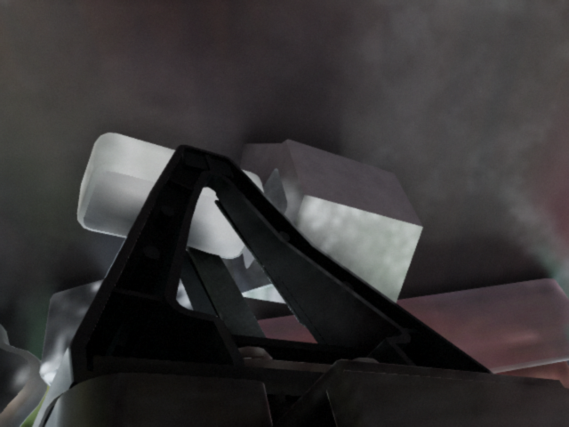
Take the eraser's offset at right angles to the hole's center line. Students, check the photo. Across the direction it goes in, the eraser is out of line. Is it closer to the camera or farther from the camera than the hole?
Farther
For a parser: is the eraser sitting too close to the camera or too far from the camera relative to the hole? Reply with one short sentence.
It is too far from the camera.
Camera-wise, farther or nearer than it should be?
Farther
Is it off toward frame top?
No
